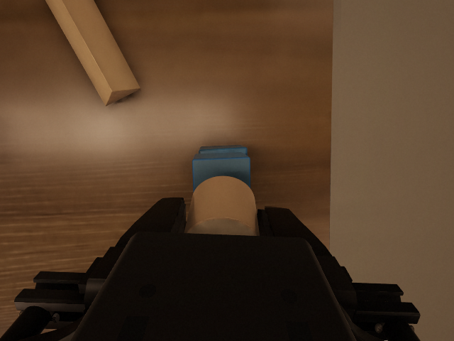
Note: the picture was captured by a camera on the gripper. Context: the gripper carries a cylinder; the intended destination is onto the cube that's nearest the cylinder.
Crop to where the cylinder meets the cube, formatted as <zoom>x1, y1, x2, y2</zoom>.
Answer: <zoom>140, 130, 300, 290</zoom>
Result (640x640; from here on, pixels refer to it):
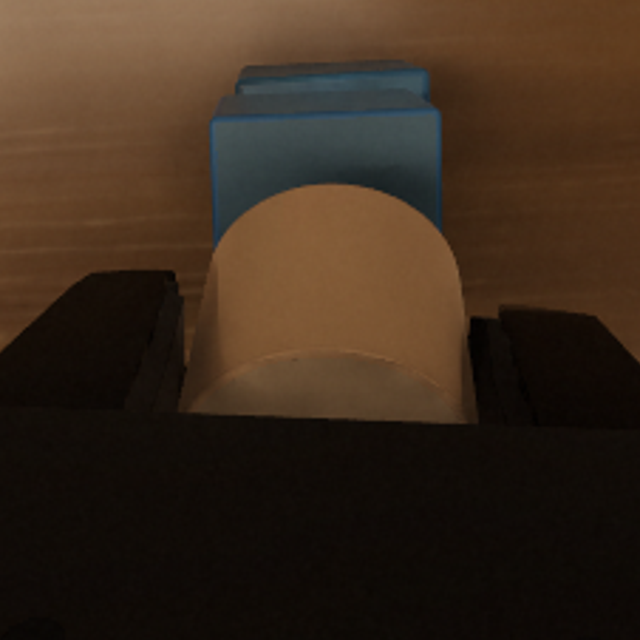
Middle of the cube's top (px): (328, 224)
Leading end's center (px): (333, 291)
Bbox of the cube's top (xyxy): [205, 106, 446, 341]
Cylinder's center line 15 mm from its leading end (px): (330, 376)
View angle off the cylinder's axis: 36 degrees
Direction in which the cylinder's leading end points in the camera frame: [0.01, -0.48, 0.88]

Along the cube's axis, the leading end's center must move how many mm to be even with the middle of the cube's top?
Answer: Unclear when looking along the axis: probably 6 to 19 mm. A look from the side would help.
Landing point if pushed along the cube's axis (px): (329, 272)

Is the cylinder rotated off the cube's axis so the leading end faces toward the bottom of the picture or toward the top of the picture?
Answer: Up

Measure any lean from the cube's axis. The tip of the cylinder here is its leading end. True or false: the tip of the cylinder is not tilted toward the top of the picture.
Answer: False

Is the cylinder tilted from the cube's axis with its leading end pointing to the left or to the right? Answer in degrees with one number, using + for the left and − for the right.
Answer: -5

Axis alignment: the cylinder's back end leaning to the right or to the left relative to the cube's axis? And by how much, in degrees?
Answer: 5 degrees left

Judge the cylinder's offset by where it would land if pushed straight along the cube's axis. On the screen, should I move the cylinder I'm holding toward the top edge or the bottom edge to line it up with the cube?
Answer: top

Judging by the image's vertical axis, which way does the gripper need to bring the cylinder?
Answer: Up
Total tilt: 20 degrees
